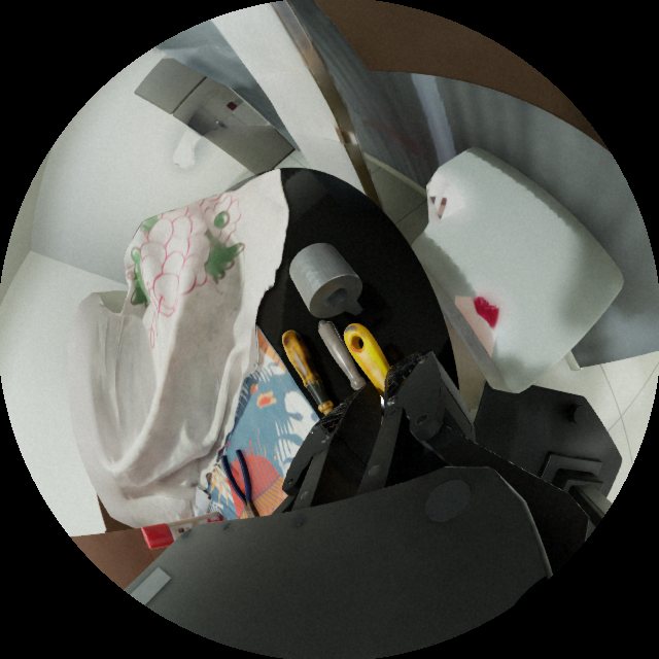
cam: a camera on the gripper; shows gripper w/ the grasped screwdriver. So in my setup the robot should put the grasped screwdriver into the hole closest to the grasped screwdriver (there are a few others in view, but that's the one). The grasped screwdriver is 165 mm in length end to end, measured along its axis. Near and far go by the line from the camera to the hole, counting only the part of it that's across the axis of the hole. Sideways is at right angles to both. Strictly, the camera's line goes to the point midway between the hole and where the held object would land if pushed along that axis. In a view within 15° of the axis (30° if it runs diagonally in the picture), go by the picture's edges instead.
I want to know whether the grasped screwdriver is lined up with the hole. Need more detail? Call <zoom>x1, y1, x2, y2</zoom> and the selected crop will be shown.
<zoom>290, 270, 440, 420</zoom>
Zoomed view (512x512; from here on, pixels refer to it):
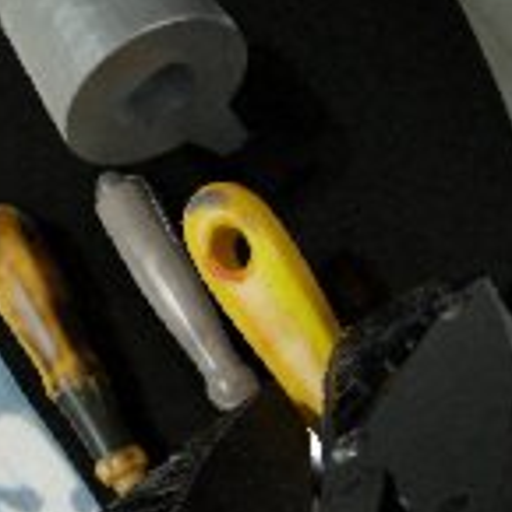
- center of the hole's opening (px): [159, 96]
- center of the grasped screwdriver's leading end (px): [202, 189]
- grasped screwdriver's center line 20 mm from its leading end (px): [251, 265]
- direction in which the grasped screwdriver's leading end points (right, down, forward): [-0.47, -0.78, 0.41]
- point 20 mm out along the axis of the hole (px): [202, 161]
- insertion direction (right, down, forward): [-0.44, -0.76, 0.48]
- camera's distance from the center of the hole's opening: 17.8 cm
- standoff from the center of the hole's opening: 25.5 mm
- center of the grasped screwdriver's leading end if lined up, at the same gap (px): [214, 180]
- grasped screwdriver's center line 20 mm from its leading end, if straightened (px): [249, 264]
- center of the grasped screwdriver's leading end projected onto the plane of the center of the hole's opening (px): [147, 105]
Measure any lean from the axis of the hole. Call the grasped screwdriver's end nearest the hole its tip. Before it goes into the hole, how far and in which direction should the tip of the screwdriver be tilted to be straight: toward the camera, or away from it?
4° away from the camera
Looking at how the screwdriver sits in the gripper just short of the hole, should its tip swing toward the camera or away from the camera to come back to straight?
Its tip should swing 4° away from the camera.
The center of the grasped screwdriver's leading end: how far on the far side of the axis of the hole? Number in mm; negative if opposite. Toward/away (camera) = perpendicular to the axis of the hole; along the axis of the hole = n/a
+0.4
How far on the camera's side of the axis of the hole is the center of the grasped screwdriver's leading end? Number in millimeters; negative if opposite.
-0.4
